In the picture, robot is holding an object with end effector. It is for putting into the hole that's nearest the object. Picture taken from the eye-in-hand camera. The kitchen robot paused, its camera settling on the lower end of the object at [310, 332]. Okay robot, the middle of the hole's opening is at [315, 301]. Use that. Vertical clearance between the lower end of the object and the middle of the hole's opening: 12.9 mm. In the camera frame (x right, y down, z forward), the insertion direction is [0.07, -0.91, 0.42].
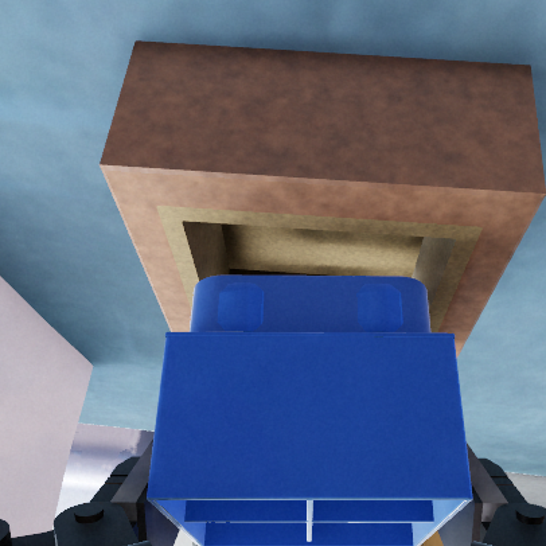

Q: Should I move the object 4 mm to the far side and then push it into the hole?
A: No. Tilt the object's tail end 4 degrees left, pivoting on its leading end. Then make that move, and guide it straight in.
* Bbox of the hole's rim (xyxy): [181, 220, 456, 358]
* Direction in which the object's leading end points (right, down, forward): [0.00, -0.91, 0.42]
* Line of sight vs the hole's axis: 59 degrees
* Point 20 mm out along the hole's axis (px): [311, 362]
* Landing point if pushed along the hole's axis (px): [313, 293]
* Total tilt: 4 degrees
